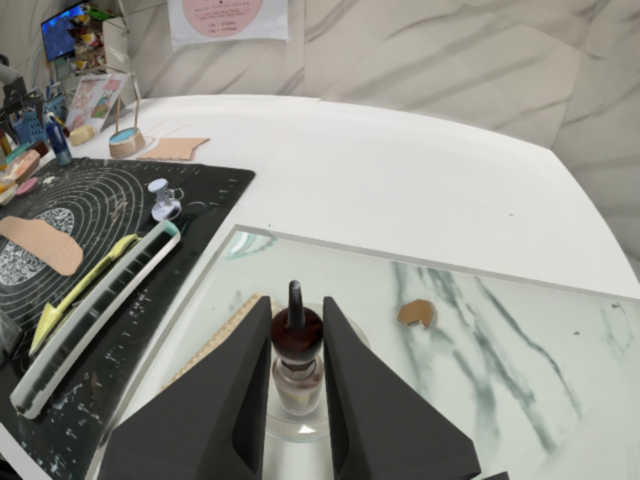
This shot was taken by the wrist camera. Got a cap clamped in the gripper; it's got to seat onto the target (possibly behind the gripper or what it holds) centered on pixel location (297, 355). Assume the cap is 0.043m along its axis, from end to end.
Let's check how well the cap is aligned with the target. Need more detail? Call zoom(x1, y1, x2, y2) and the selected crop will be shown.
zoom(220, 230, 390, 400)
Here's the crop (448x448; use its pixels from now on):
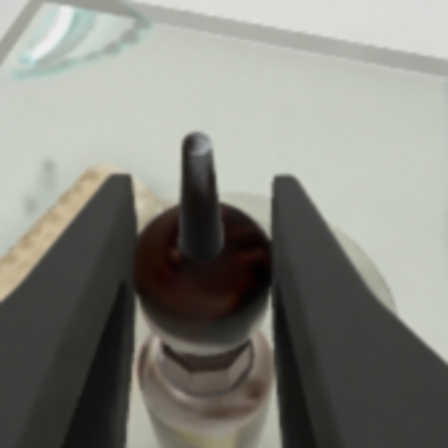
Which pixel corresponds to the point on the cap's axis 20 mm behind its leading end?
(201, 238)
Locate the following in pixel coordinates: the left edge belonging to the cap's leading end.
(139, 301)
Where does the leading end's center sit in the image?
(204, 298)
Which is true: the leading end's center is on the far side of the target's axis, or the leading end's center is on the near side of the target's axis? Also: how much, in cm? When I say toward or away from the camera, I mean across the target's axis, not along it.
0.15 cm to the far side
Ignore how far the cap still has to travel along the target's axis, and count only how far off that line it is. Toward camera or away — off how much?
1.5 mm away from the camera.
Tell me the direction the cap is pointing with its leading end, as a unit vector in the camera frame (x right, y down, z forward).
[-0.04, 0.70, 0.71]
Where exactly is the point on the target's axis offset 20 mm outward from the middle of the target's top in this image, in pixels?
(200, 278)
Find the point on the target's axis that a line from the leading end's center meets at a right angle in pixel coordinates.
(202, 307)
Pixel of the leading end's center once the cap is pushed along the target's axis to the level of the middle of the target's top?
(206, 323)
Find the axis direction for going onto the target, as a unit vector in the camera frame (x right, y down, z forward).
[-0.04, 0.71, 0.70]
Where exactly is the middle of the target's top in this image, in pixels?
(204, 331)
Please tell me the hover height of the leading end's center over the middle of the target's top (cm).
0.98
